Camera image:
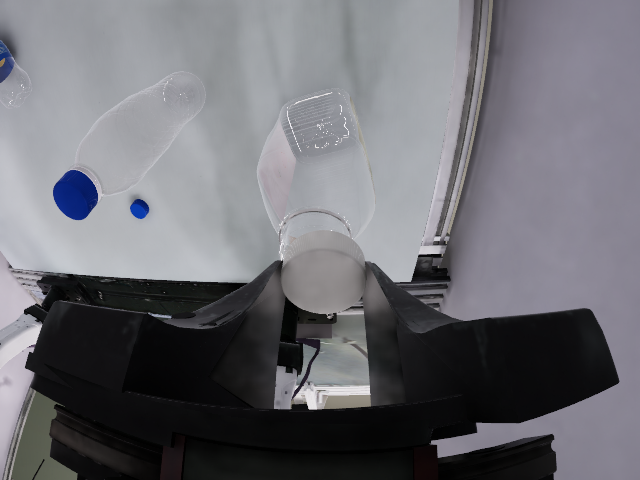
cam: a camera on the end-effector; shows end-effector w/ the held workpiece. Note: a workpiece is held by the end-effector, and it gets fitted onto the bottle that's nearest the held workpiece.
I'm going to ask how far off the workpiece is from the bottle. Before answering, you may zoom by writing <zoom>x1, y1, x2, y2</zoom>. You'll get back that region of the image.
<zoom>270, 180, 420, 330</zoom>
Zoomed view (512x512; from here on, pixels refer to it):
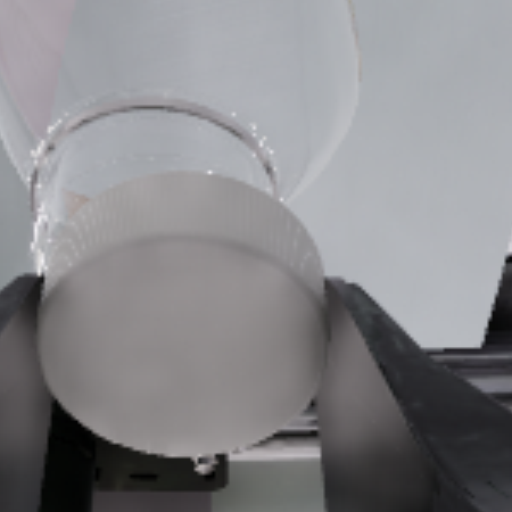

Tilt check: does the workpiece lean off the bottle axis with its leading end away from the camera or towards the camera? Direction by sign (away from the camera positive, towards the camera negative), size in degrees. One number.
+9

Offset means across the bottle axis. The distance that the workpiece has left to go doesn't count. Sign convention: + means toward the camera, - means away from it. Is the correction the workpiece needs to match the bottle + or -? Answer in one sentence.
The correction is -.

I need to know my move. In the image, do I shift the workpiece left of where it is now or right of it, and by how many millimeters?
Left of it, 5.6 mm

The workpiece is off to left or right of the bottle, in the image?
Right
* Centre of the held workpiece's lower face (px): (185, 290)
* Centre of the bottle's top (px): (149, 271)
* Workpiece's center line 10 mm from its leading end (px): (183, 332)
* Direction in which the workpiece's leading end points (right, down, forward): [0.04, -0.54, 0.84]
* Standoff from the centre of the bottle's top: 6.0 mm
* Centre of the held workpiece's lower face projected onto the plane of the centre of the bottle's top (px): (185, 262)
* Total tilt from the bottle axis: 9°
